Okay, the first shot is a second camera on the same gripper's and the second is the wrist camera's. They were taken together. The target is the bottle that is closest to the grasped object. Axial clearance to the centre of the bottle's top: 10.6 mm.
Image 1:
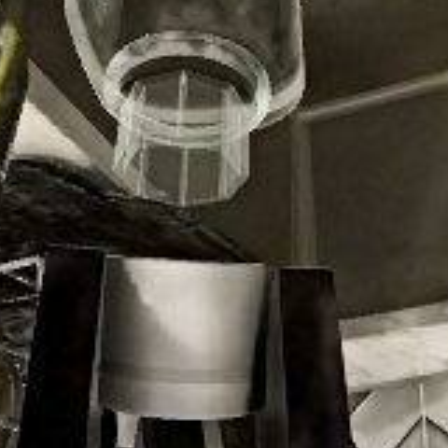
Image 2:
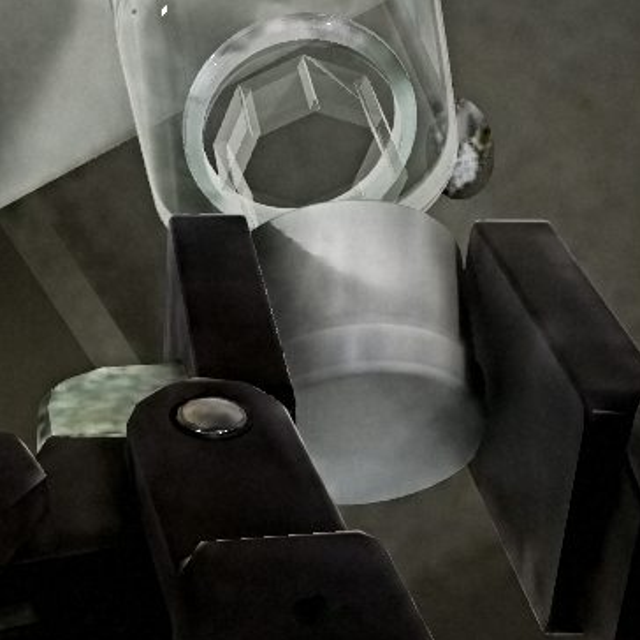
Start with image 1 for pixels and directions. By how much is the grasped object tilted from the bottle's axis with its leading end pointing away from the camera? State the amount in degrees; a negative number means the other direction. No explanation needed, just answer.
-24
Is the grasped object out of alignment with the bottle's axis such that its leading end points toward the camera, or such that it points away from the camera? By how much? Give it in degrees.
24° toward
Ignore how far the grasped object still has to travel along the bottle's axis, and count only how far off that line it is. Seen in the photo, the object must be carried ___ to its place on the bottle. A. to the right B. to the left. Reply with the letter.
B
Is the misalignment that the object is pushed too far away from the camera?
Yes
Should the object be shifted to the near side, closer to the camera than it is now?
Yes
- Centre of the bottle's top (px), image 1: [180, 174]
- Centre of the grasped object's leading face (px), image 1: [184, 261]
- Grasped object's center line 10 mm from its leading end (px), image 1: [180, 336]
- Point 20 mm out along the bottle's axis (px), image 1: [170, 315]
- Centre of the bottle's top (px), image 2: [314, 183]
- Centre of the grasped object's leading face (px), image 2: [337, 276]
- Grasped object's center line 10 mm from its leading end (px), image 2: [348, 362]
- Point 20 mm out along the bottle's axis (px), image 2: [340, 281]
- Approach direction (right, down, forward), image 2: [0.03, -0.56, 0.83]
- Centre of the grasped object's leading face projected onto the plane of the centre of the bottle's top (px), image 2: [323, 225]
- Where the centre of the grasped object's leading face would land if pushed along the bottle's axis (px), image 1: [188, 192]
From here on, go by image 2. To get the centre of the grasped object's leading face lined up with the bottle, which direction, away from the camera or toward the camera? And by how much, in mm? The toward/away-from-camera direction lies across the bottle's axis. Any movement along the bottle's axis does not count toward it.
4.8 mm toward
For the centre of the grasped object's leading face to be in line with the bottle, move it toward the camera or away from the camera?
Toward
